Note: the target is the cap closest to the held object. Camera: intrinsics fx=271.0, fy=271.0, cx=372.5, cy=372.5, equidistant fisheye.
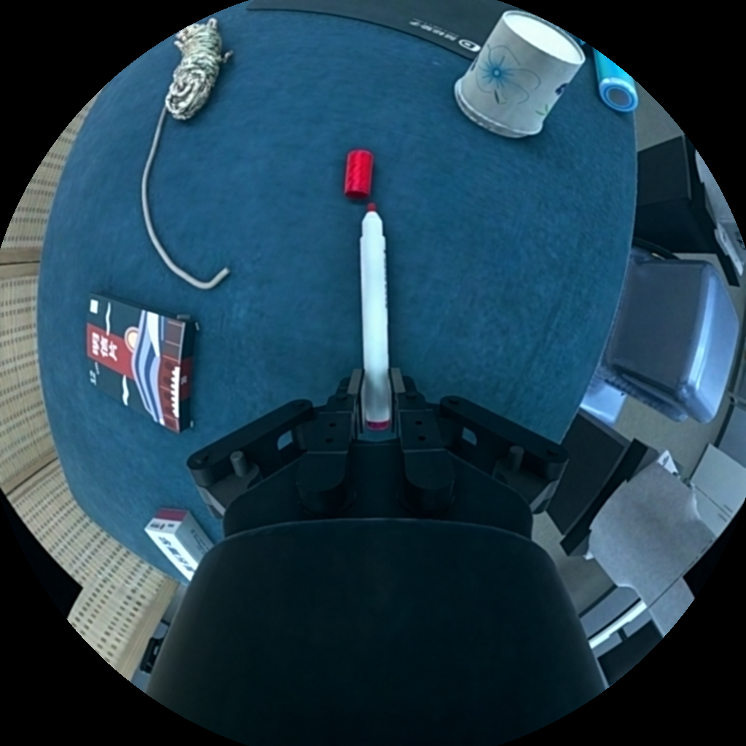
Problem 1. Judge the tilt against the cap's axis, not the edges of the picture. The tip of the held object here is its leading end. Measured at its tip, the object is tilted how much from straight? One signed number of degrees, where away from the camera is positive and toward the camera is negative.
+9°

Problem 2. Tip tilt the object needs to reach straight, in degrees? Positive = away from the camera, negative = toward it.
-9°

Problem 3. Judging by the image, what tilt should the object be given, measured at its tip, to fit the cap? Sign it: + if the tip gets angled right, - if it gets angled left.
5°
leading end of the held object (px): (371, 203)
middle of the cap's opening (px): (357, 195)
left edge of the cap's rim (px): (346, 195)
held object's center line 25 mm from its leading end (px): (372, 240)
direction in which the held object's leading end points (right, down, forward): [-0.03, -0.99, -0.13]
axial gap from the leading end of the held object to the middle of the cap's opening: 7.3 mm
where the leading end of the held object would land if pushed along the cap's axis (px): (372, 193)
